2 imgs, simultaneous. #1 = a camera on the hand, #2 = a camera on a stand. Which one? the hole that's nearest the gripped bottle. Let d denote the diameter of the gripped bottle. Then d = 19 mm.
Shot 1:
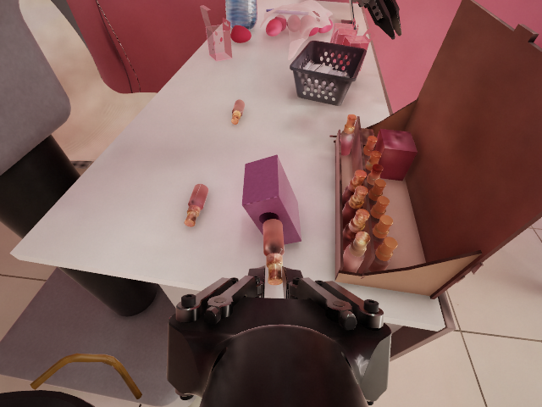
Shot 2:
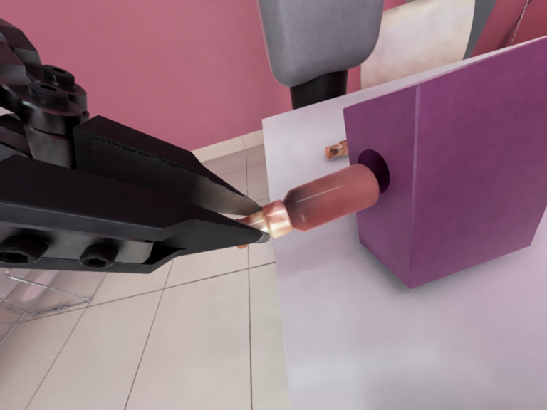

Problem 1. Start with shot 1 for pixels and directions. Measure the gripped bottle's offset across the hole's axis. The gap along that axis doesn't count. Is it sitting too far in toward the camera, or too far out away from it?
Too far out away from it
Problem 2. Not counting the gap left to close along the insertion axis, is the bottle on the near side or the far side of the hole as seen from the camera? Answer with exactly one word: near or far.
far
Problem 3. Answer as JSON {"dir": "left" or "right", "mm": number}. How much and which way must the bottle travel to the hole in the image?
{"dir": "left", "mm": 3}
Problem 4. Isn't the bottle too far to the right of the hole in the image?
Yes
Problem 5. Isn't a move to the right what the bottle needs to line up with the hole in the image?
No
